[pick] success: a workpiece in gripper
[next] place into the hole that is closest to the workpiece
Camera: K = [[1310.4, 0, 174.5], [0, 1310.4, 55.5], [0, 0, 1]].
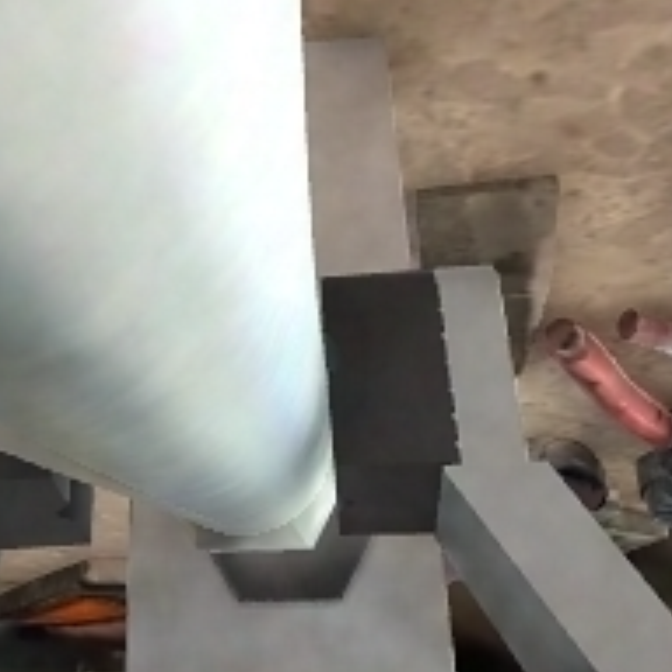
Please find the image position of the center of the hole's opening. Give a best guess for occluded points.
(285, 509)

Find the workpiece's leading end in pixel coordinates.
(259, 460)

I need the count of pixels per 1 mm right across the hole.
6.4

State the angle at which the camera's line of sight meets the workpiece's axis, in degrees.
6 degrees

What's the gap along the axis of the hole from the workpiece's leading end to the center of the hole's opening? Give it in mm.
24.9 mm

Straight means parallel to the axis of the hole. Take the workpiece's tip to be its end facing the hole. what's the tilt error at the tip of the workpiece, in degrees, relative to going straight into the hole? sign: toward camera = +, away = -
-13°

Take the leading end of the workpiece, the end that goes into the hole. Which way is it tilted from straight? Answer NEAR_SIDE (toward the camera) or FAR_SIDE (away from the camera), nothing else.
FAR_SIDE

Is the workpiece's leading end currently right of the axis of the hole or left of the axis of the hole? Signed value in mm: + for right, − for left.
-2.2

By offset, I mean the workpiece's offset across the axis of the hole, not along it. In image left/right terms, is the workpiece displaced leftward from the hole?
Yes

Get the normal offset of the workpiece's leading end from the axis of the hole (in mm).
2.2 mm
